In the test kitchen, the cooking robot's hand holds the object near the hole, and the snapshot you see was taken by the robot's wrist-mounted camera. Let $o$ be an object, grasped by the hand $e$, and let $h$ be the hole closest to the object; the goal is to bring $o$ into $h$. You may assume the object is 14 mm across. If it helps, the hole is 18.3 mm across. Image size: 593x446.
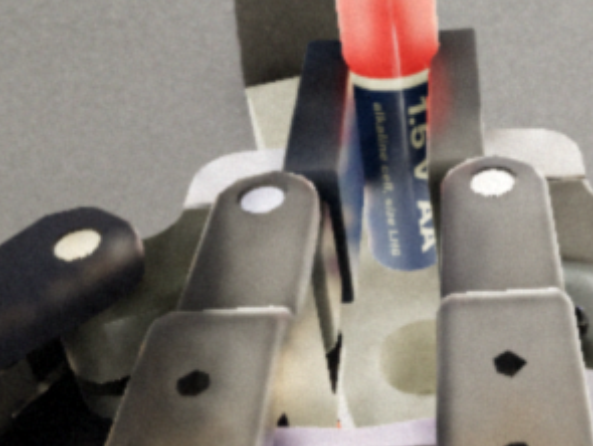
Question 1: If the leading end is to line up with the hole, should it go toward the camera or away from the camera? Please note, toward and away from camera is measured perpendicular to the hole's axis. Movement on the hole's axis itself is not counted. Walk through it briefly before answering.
Leading end at (411, 246), hole at (426, 355)
Gap along the axis ≈ 27.8 mm
Pushed straight in, it lands at (424, 364)
Its miss has a component of 8.1 px toward the camera
Scale that way ≈ 4.15 px/mm
Offset = 8.1 / 4.15 = 2.0 mm
Answer: Away
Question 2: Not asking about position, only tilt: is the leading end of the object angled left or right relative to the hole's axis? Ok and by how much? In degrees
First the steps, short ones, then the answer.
Leading end at (411, 246)
30 mm back along its center line: (395, 90)
If it were straight, that would be at (395, 92)
The difference has a component of 0.3 px left
At about 6.66 px/mm, that's 0.3 / 6.66 = 0.0 mm
Its tail end leans asin(0.0 / 30) = 0° that way
Answer: 0 degrees
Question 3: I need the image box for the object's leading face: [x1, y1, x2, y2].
[369, 220, 454, 274]
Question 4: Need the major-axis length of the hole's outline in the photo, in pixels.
100
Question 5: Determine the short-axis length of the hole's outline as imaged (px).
75
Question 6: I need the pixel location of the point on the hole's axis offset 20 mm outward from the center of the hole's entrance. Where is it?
(418, 273)
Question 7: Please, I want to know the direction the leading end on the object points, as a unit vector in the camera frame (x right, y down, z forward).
[0.06, 0.87, 0.49]
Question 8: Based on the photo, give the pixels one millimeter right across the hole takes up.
5.4
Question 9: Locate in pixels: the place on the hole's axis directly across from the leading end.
(414, 238)
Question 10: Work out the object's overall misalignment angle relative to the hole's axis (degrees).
1
